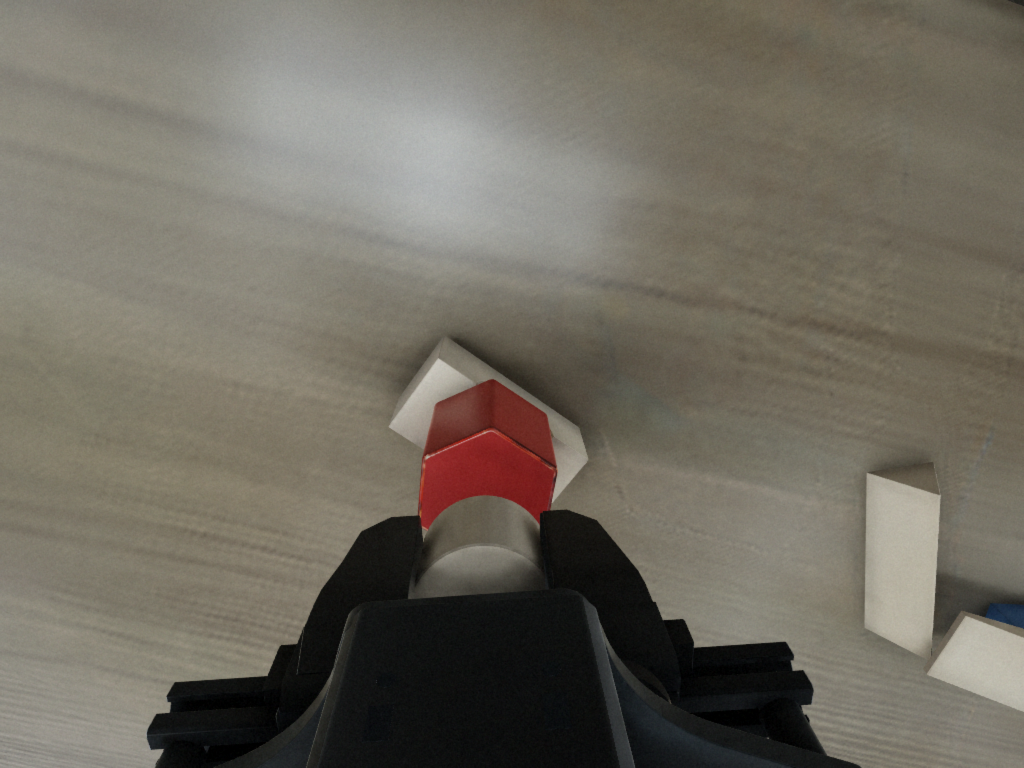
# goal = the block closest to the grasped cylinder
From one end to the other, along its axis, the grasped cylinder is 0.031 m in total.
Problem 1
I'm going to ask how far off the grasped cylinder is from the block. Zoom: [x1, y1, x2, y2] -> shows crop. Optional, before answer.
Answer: [300, 300, 670, 670]
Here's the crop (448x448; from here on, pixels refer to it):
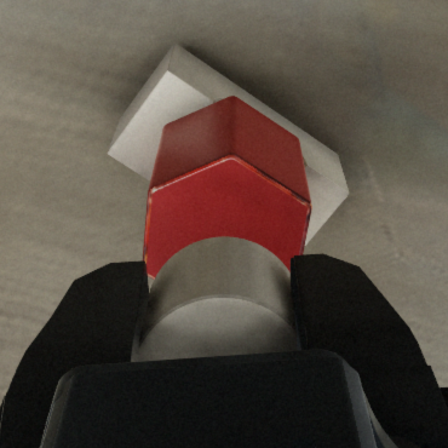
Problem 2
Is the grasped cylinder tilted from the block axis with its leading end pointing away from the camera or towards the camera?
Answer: away
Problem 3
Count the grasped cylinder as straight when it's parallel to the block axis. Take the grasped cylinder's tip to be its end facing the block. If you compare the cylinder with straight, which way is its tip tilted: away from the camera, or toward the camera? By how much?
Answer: Away from the camera, 12 degrees
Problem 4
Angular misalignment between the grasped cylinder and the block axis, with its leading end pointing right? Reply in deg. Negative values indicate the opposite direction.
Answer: 0
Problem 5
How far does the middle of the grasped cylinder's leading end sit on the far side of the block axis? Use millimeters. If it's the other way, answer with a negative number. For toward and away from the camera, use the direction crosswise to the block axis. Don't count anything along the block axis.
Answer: -2.9
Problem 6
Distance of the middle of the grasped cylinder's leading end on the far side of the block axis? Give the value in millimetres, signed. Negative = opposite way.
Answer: -2.9
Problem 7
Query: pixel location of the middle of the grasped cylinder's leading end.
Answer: [224, 309]
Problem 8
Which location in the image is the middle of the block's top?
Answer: [226, 239]
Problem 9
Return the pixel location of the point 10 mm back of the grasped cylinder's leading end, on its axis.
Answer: [223, 330]
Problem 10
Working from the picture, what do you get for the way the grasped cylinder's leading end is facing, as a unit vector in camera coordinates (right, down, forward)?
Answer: [-0.03, -0.13, 0.99]
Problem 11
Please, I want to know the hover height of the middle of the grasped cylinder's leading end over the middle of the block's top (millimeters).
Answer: 31.9
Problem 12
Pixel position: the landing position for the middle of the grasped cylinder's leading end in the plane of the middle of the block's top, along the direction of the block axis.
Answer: [226, 228]
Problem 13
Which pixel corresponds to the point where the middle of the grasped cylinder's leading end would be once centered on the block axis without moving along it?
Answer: [224, 321]
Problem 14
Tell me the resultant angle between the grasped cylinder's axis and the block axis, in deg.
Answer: 12
